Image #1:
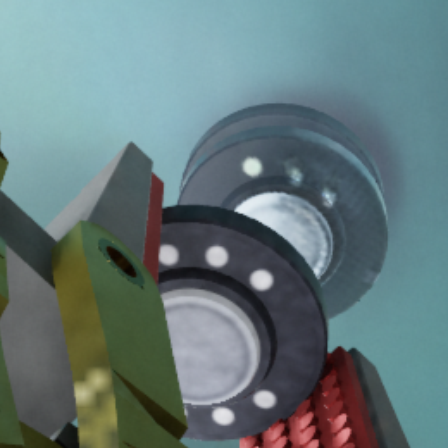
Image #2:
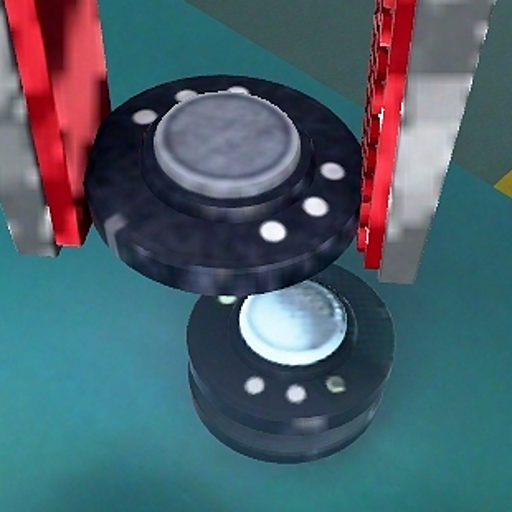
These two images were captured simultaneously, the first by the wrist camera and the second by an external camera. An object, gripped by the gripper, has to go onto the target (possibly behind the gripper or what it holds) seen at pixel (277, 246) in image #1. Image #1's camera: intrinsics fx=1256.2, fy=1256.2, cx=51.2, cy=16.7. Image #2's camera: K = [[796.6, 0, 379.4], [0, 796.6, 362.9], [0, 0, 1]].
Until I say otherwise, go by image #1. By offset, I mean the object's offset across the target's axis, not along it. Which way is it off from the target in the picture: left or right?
Left
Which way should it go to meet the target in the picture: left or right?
Right
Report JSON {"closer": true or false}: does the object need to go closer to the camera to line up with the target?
{"closer": false}
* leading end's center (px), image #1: (202, 315)
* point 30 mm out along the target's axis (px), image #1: (266, 340)
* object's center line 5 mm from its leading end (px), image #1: (198, 333)
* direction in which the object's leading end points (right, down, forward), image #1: [0.23, -0.31, 0.92]
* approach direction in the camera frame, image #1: [0.22, -0.28, 0.93]
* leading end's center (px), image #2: (230, 192)
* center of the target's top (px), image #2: (293, 314)
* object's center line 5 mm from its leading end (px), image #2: (229, 164)
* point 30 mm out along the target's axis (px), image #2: (300, 179)
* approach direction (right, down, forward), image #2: [-0.12, 0.57, 0.81]
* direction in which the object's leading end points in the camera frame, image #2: [-0.13, 0.55, 0.83]
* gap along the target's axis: 30.1 mm
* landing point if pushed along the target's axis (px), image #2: (236, 329)
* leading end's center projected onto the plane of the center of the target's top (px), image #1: (221, 225)
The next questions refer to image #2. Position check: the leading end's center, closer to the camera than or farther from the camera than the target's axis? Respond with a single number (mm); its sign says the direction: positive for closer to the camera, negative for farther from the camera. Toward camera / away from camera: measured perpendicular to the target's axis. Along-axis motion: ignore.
3.2
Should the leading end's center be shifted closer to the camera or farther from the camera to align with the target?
farther
